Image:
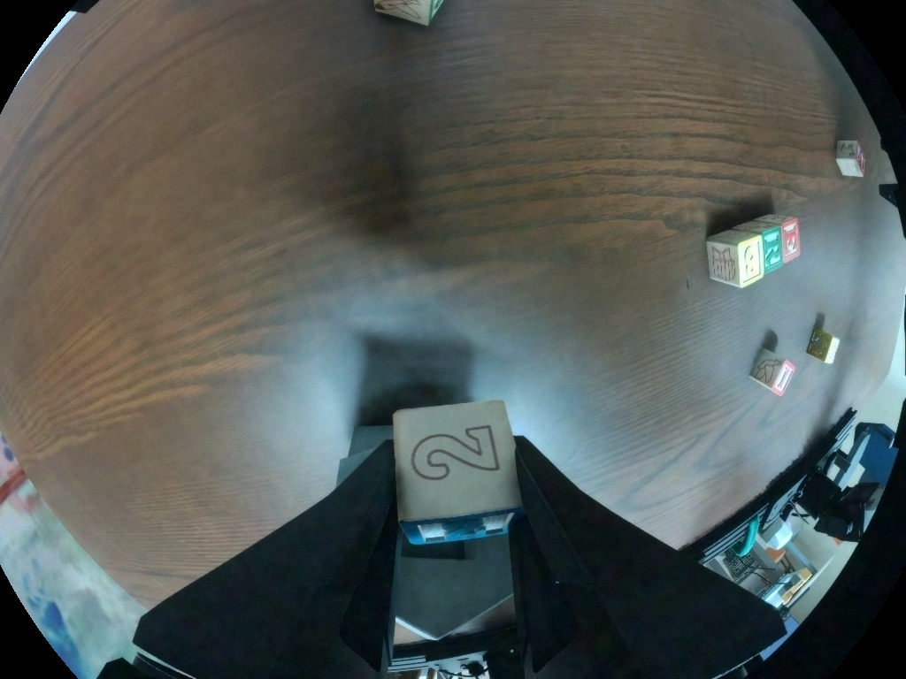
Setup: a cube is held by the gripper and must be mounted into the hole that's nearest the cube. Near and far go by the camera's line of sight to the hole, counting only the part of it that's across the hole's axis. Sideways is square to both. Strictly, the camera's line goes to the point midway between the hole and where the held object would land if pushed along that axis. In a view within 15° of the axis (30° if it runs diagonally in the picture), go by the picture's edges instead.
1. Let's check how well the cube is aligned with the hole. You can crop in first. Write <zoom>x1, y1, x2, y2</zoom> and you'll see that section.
<zoom>340, 400, 550, 610</zoom>
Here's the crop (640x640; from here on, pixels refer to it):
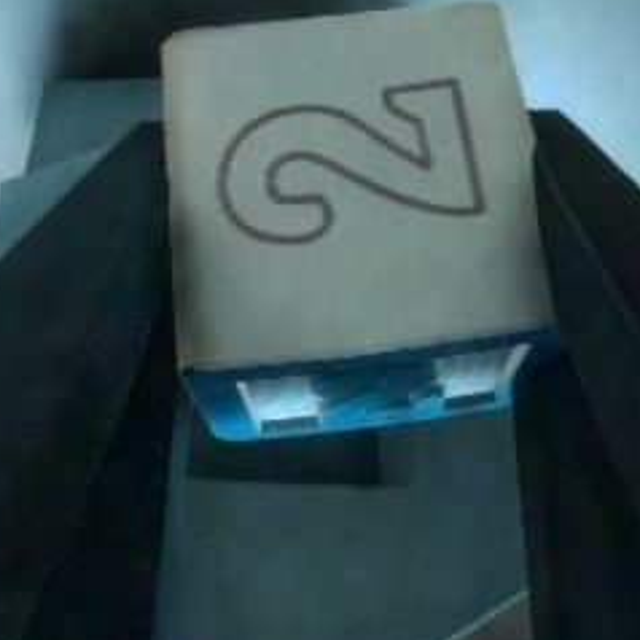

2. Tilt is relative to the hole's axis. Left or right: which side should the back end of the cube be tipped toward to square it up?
Right

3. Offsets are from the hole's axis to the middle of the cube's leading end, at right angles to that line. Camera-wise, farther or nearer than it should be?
Nearer

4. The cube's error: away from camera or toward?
Toward the camera.

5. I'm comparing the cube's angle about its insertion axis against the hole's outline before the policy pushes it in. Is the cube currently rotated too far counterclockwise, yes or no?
Yes.

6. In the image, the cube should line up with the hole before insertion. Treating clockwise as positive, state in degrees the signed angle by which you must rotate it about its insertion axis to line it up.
+6°

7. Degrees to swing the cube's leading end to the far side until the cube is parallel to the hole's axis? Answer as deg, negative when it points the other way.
-10

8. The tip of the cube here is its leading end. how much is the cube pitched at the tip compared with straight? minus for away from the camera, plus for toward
-10°

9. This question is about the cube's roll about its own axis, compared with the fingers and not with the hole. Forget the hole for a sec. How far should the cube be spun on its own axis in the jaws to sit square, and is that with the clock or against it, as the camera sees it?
6 degrees with the clock

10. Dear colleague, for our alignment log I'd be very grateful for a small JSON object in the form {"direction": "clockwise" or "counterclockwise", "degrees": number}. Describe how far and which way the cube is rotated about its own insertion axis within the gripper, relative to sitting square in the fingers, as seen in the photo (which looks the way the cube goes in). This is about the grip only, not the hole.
{"direction": "counterclockwise", "degrees": 6}
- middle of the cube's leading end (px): (352, 288)
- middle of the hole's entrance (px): (295, 373)
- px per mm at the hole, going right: 7.5
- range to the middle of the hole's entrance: 14.6 cm
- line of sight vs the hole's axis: 21°
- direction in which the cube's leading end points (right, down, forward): [0.00, 0.69, 0.72]
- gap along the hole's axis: 36 mm
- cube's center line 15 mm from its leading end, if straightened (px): (390, 227)
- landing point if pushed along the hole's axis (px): (289, 389)
